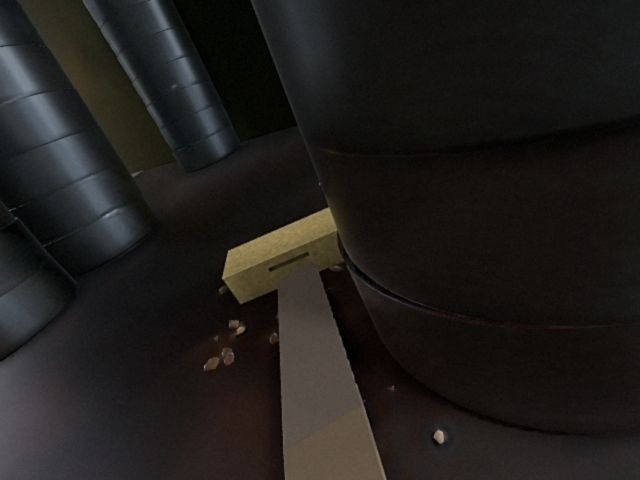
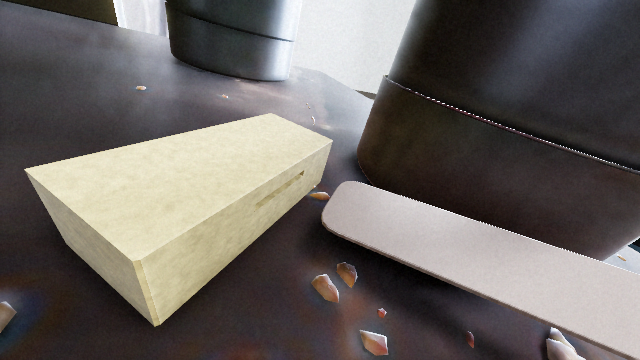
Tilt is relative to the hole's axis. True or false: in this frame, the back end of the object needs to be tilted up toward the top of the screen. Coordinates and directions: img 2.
False
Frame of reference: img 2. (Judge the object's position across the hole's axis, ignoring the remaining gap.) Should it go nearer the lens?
Yes
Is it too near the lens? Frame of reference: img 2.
No
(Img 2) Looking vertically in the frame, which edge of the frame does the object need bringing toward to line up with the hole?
The bottom edge
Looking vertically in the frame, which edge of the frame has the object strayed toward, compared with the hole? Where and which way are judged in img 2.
The top edge
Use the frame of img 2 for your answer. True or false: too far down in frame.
False
